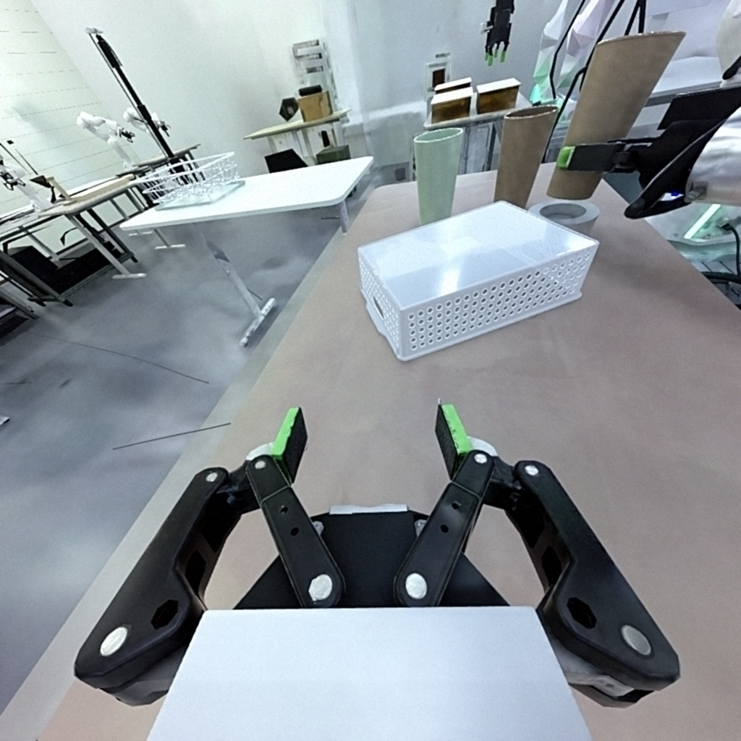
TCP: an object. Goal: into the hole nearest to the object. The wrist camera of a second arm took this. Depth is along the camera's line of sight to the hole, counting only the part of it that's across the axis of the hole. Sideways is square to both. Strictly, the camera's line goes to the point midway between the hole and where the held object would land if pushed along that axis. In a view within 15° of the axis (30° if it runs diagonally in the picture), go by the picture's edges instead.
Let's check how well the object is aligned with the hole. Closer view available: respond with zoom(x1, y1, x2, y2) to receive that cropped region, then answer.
zoom(461, 0, 741, 280)
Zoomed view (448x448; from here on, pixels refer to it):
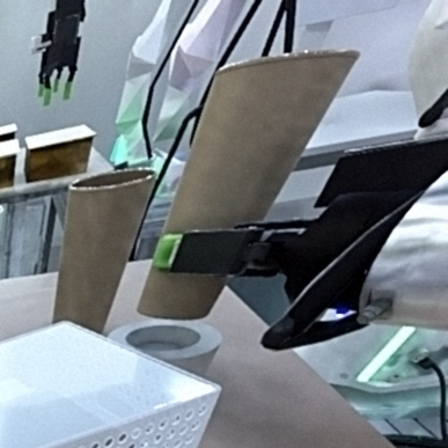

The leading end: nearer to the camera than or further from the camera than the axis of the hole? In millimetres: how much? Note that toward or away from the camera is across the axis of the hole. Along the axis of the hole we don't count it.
Hard to tell from this view: probably between 8.0 mm nearer and 5.0 mm further. A closer look or another angle would help.

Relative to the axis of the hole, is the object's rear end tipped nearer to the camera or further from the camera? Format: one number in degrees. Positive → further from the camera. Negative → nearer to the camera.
9

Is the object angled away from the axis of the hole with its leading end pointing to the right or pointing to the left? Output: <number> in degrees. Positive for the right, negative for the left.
-4

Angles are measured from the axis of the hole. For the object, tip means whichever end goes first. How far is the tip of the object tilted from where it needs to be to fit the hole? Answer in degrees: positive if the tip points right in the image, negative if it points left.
-4°
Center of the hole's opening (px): [161, 337]
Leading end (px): [170, 313]
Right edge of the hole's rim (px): [200, 338]
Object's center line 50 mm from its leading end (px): [198, 251]
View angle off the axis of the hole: 70°
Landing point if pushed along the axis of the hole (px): [161, 338]
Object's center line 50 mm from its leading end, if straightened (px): [193, 253]
